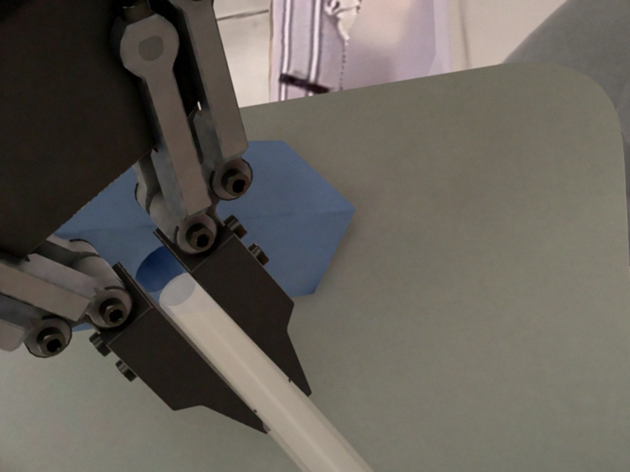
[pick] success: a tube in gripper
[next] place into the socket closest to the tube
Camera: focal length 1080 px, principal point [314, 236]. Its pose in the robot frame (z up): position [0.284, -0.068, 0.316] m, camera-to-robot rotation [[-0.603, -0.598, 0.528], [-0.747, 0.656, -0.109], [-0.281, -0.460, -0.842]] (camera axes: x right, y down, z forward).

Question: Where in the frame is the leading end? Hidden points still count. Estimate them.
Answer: [179, 291]

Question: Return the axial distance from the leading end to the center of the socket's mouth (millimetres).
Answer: 15.0 mm

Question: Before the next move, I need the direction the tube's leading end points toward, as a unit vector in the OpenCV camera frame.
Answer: [-0.60, -0.59, 0.54]

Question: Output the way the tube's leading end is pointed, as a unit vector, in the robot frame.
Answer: [1.00, 0.01, -0.02]

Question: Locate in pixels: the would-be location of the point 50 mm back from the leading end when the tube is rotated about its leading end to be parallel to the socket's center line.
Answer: [290, 419]

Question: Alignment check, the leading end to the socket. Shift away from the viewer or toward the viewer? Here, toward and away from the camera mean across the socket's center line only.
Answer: away

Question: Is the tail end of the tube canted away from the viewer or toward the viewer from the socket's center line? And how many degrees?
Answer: toward, 1°

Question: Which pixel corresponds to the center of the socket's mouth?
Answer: [162, 267]

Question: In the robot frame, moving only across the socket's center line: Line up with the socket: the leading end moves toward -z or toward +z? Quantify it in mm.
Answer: -z, 7.2 mm

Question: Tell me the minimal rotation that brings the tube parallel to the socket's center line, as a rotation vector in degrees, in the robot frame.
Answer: [0, -1, 0]

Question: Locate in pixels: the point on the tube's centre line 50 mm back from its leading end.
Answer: [290, 417]

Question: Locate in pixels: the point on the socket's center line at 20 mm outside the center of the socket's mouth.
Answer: [201, 313]

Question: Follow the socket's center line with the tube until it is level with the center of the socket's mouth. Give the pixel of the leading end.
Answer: [150, 257]

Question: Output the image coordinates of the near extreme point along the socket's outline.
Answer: [150, 253]

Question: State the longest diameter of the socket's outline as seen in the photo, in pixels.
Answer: 63 px

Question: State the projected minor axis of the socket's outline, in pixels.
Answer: 37 px

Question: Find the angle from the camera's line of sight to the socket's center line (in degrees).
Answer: 54°

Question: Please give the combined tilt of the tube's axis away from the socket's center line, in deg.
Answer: 1°
